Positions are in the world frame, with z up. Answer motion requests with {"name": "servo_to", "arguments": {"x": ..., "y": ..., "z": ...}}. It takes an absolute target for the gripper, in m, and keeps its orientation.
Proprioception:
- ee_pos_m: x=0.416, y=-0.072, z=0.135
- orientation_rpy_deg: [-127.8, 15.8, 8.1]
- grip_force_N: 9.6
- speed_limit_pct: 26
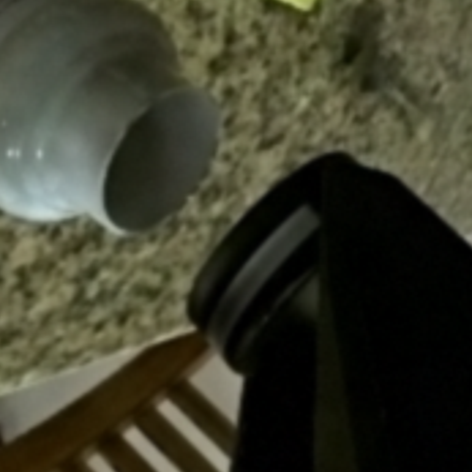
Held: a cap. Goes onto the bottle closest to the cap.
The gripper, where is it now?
x=0.416, y=-0.072, z=0.135
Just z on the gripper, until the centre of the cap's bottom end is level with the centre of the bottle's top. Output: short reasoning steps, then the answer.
Now at x=0.416, y=-0.072, z=0.135
Move by x=0.000, y=0.000, z=-0.025
x: 0.416 + 0.000 = 0.416
y: -0.072 + 0.000 = -0.072
z: 0.135 - 0.025 = 0.110
So: {"name": "servo_to", "arguments": {"x": 0.416, "y": -0.072, "z": 0.110}}
